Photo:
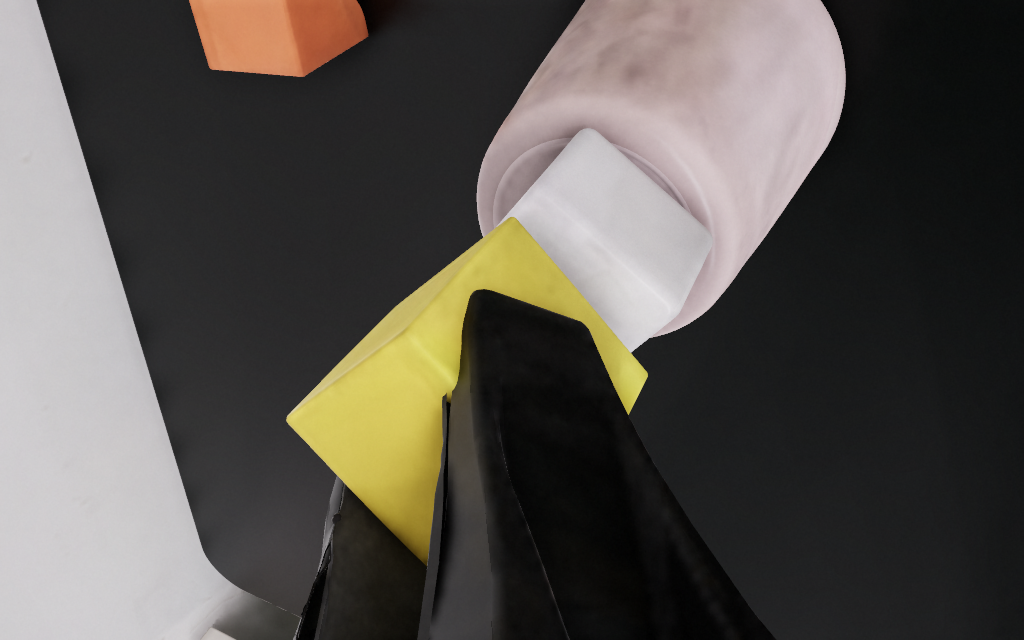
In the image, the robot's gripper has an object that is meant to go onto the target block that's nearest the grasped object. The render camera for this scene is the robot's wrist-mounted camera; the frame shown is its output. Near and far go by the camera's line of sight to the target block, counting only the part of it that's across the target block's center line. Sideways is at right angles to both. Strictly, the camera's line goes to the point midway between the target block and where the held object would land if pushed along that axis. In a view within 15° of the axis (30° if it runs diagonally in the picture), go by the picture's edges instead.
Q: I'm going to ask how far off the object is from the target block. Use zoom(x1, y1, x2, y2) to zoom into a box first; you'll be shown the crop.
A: zoom(310, 120, 830, 640)
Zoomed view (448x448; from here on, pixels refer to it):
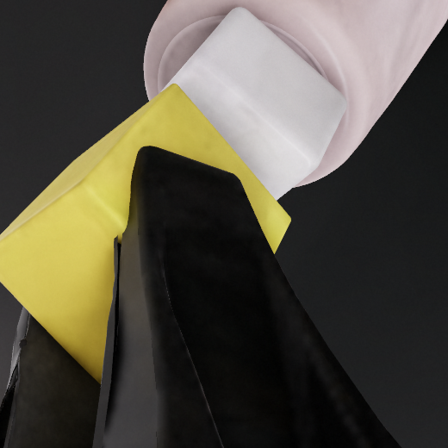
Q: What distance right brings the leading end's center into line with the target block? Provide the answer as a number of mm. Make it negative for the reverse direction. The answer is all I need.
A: 1.7
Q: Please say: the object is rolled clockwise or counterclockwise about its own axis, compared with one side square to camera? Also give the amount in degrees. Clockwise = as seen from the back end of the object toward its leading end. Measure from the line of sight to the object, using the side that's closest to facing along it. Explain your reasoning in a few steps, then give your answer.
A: Across its leading end, its midline runs from (121, 122) to (234, 250)
Square to the camera, that would run from (109, 136) to (248, 239)
So it's rolled about 16° clockwise
So: Clockwise, 16°
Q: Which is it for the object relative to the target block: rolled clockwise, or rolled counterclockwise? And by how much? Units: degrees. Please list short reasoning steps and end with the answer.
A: Across its leading end, its midline runs from (121, 122) to (234, 250)
Matched to the target block, that would run from (113, 130) to (243, 244)
So it's rolled about 9° clockwise
So: Clockwise, 9°
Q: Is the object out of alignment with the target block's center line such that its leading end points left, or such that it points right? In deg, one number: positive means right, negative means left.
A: 1
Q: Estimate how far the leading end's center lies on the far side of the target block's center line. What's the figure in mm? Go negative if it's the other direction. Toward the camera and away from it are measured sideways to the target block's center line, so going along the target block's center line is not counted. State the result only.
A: 3.8
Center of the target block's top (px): (209, 159)
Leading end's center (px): (179, 187)
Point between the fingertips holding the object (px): (127, 218)
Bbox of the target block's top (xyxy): [114, 58, 317, 243]
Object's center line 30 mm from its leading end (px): (107, 284)
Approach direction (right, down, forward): [0.41, -0.57, 0.72]
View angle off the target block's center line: 42°
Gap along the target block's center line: 8.0 mm
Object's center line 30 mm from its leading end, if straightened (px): (108, 289)
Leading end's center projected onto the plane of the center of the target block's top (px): (194, 165)
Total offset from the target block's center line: 4.2 mm
